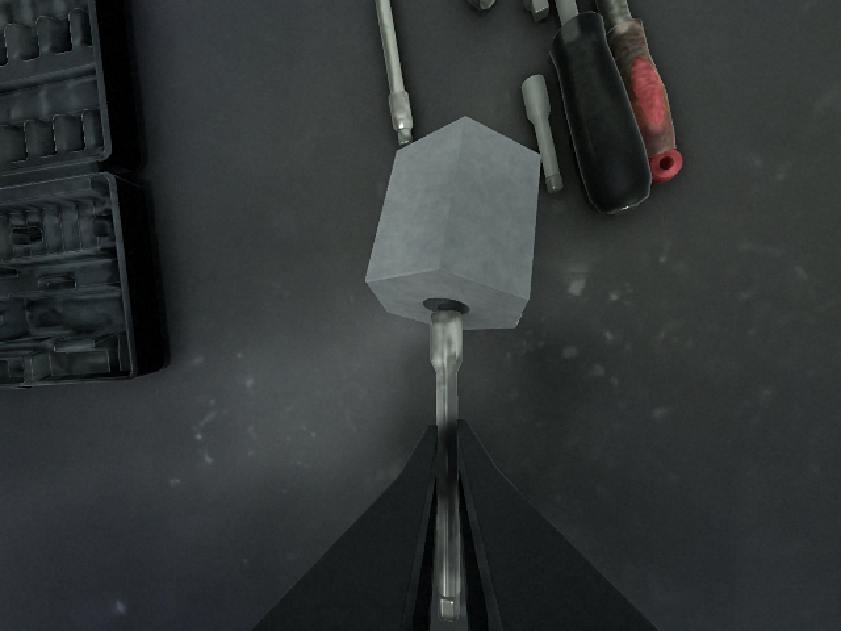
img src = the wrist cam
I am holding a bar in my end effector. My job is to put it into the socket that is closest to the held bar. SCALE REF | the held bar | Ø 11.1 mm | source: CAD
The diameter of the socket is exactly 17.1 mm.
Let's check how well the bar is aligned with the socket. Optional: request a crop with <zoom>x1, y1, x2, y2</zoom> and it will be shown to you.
<zoom>350, 260, 510, 420</zoom>
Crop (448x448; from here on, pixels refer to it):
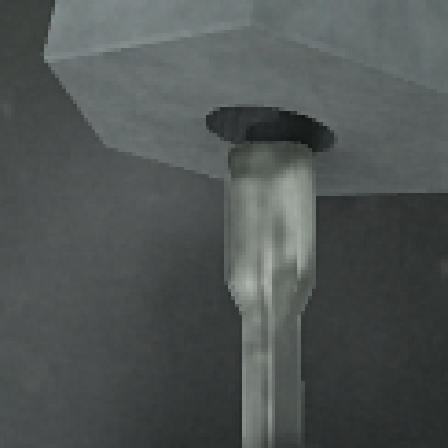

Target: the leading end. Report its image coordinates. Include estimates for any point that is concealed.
(269, 146)

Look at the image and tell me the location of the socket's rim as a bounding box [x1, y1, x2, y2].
[204, 105, 336, 154]

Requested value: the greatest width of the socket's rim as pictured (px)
134

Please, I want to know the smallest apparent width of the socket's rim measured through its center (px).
45

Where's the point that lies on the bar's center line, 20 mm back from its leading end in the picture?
(271, 306)

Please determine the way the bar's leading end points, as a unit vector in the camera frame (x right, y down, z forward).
[0.00, -0.99, 0.14]

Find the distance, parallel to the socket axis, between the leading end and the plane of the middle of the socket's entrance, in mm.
2.1 mm

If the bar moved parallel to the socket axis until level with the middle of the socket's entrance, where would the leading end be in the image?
(272, 130)

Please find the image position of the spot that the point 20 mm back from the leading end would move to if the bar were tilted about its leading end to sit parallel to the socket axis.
(244, 302)

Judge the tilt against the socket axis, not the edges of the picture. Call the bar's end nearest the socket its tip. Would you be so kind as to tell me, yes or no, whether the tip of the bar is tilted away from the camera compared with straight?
No

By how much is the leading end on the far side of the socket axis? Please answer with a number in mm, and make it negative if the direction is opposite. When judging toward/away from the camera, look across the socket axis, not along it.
-0.4

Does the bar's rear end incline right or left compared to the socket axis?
right

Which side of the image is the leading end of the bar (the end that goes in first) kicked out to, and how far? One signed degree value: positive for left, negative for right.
10°
